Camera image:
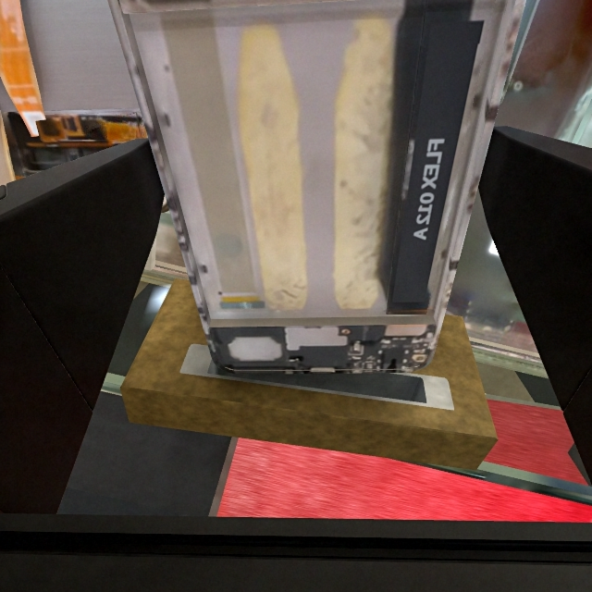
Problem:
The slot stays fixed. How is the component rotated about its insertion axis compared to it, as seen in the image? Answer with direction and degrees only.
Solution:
counterclockwise 3.6 degrees
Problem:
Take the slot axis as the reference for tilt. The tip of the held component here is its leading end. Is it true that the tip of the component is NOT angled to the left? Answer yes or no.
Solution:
yes
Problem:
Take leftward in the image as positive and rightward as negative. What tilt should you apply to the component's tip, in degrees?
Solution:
8.0°
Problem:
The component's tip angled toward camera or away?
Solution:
away
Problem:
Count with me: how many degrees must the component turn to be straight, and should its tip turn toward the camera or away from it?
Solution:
3.6 degrees, toward the camera.
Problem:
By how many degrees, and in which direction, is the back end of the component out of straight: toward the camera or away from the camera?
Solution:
3.6°, toward the camera
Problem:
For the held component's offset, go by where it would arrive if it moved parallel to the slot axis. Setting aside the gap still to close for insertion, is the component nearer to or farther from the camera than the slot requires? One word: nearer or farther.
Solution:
nearer
